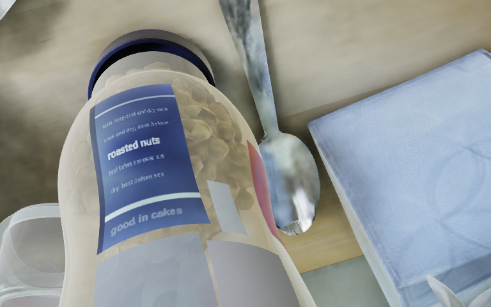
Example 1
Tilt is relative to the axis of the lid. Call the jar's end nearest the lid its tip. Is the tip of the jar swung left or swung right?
It's swung left.
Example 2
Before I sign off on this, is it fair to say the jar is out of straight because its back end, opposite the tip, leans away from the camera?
Yes
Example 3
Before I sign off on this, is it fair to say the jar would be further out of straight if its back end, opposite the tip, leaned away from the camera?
Yes
